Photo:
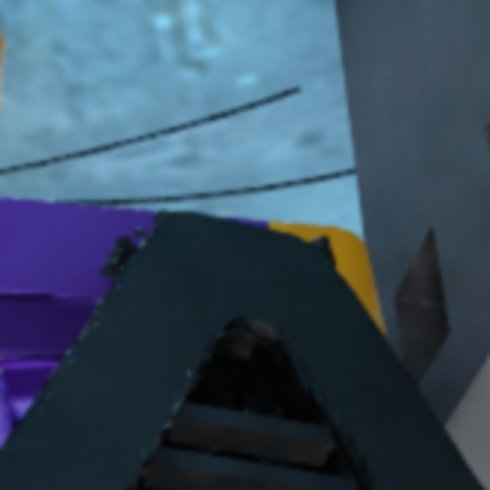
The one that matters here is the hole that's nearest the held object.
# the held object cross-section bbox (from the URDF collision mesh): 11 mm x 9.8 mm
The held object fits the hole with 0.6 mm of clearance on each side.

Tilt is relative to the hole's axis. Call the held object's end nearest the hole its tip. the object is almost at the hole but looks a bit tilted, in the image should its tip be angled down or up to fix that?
its tip should be angled down.

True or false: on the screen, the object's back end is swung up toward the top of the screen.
False

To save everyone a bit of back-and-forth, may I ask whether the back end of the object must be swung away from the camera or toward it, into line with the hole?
Away

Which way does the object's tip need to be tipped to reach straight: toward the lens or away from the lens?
Toward the lens, by 3°.

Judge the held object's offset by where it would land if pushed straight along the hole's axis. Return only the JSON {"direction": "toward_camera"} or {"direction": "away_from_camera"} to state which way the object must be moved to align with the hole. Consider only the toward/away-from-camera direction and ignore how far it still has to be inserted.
{"direction": "toward_camera"}
